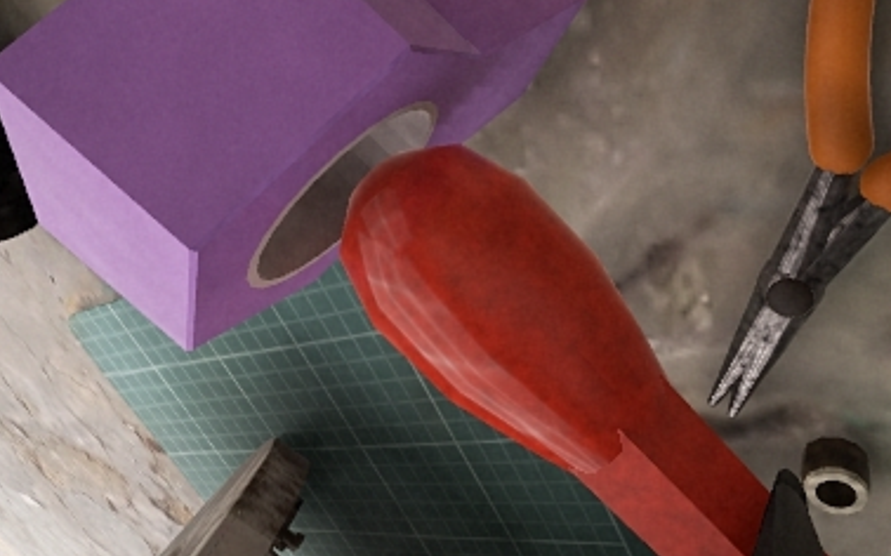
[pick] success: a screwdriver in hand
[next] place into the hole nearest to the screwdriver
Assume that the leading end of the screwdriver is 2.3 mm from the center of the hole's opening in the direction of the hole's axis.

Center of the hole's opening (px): (350, 196)
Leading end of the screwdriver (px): (381, 180)
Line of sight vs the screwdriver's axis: 71.6 degrees
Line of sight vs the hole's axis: 76.0 degrees
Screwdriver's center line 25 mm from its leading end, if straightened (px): (490, 280)
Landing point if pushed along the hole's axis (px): (371, 170)
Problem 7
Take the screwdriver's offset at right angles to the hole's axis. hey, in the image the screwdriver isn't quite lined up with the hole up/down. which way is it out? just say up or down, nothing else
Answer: up
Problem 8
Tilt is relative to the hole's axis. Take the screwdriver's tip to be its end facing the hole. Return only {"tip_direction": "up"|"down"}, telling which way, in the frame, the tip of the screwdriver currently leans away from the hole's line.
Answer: {"tip_direction": "up"}
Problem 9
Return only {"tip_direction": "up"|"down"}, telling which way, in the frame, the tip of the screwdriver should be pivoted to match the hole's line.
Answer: {"tip_direction": "down"}
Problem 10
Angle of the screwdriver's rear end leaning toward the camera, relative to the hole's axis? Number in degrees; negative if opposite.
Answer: 5.3
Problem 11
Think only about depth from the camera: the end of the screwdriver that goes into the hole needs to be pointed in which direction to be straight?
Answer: Toward the camera
